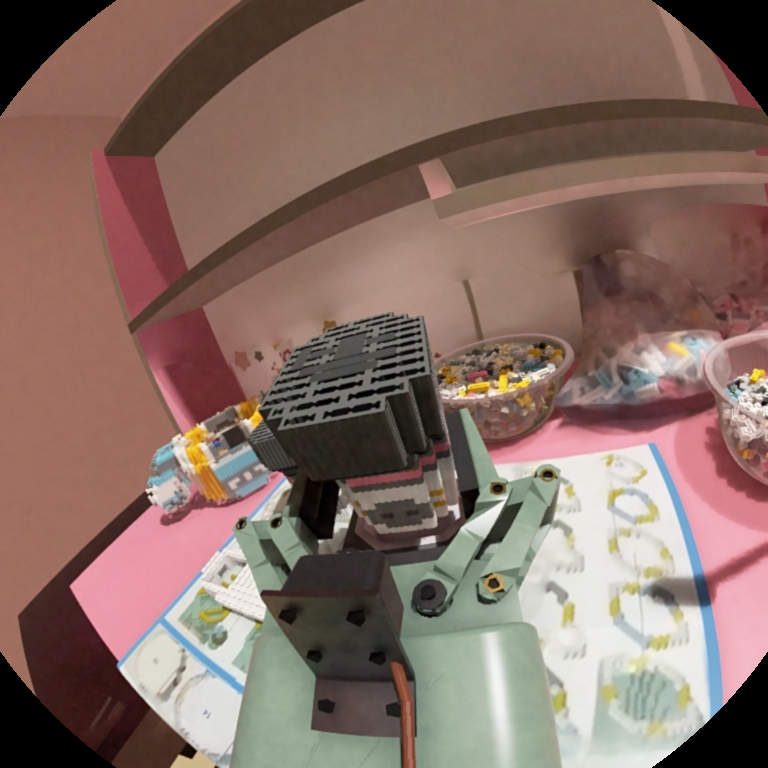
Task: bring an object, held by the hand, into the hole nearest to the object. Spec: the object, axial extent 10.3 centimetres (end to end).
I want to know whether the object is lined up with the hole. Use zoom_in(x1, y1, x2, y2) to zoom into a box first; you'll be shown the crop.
zoom_in(240, 320, 600, 680)
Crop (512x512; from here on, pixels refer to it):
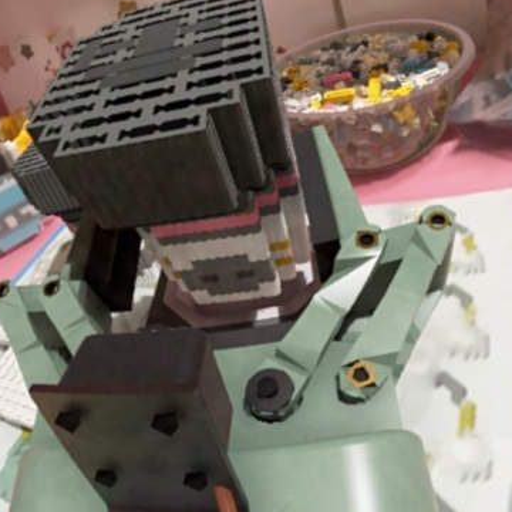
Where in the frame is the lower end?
[239, 249]
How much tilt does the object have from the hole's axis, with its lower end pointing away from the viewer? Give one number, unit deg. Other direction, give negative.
+13
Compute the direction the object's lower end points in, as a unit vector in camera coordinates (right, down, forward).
[0.28, 0.81, 0.52]
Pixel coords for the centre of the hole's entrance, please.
[247, 263]
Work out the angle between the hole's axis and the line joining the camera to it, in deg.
50
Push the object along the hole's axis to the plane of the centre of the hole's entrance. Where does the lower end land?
[247, 269]
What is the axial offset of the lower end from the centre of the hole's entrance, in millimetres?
12
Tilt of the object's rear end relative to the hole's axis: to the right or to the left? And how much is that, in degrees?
0°
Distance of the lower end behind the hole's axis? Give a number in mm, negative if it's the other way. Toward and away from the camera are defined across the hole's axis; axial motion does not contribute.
-4
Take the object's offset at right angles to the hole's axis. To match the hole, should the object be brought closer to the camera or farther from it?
Farther
